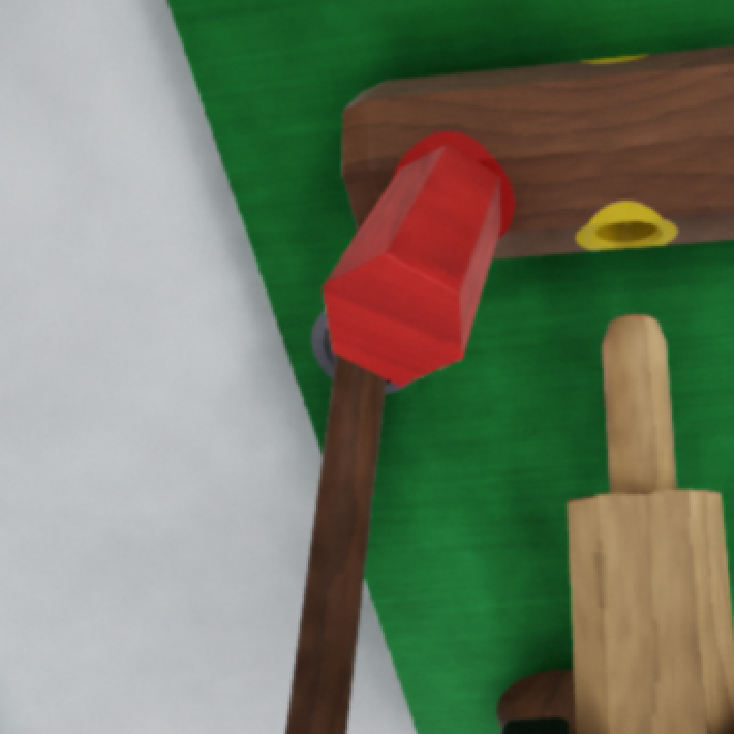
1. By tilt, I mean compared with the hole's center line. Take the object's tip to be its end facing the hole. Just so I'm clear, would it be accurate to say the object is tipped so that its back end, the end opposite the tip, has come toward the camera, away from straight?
Yes
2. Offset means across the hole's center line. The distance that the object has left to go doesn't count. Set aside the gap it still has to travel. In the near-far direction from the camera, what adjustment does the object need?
Move it farther from the camera.
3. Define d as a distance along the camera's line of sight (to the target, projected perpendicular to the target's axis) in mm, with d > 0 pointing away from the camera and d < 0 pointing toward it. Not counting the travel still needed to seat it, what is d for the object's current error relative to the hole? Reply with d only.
-6.2
